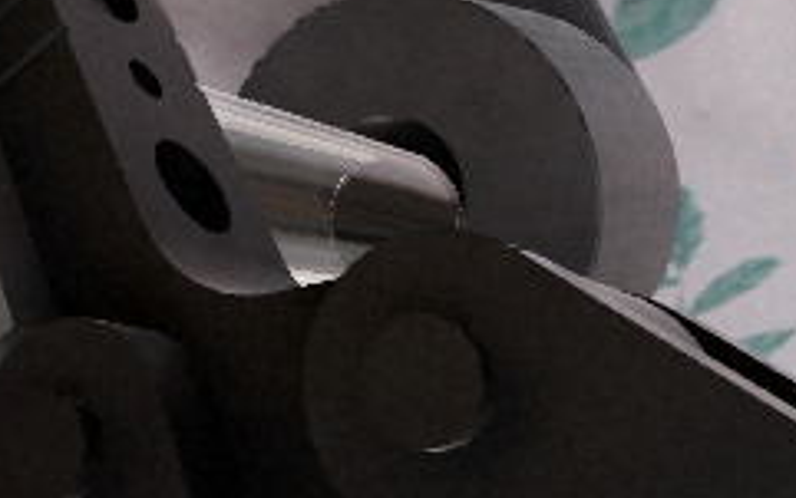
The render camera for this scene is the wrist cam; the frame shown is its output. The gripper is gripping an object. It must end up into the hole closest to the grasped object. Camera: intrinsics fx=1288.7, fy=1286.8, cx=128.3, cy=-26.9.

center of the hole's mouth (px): (390, 193)
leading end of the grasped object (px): (393, 225)
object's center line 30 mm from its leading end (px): (280, 202)
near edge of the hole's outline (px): (463, 185)
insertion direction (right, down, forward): [0.60, 0.10, 0.79]
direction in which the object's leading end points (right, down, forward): [0.58, 0.24, 0.78]
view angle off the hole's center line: 26°
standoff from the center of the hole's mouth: 8.5 mm
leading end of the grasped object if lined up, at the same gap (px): (361, 195)
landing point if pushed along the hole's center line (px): (420, 222)
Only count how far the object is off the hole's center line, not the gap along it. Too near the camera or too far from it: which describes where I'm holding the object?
Too near the camera.
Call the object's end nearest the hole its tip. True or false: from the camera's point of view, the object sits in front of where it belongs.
True
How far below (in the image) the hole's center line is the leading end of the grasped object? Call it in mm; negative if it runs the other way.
+4.3
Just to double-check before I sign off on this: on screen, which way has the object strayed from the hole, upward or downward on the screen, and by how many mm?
Downward, 4.3 mm
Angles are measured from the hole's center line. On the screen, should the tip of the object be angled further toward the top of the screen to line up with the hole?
Yes
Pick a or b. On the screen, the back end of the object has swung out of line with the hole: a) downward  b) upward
b
